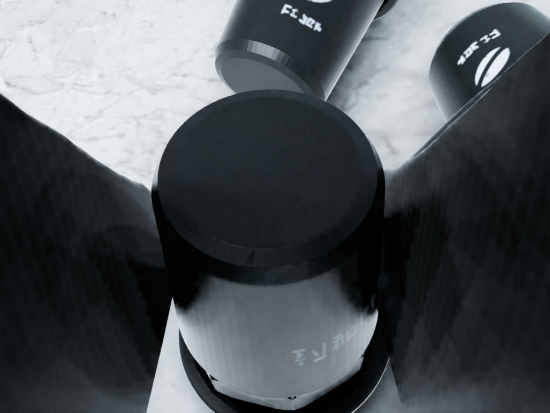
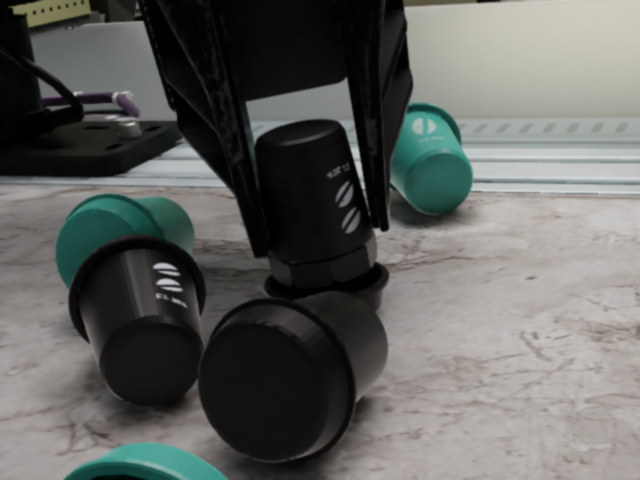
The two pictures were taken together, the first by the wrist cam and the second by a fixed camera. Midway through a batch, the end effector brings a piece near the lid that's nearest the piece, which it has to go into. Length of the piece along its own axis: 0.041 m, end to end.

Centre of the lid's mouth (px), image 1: (283, 321)
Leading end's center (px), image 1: (278, 316)
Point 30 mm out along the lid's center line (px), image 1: (255, 238)
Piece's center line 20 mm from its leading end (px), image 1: (274, 258)
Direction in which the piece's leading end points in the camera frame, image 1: [0.04, 0.55, 0.84]
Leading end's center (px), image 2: (326, 266)
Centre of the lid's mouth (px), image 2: (325, 277)
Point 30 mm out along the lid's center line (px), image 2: (315, 177)
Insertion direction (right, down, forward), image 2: [0.10, 0.94, 0.32]
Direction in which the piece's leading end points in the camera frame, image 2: [0.19, 0.92, 0.34]
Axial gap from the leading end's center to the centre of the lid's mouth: 3.2 mm
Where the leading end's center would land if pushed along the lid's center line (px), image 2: (327, 277)
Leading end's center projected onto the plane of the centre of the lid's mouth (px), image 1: (281, 322)

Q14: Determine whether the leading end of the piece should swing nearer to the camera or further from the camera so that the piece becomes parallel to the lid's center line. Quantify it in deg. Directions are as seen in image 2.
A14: 2° nearer

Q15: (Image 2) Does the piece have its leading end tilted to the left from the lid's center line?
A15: No

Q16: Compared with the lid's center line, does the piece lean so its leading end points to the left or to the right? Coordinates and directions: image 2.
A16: Right

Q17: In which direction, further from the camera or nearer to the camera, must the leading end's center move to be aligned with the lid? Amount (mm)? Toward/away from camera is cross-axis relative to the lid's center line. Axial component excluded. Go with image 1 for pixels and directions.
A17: 0.0 mm
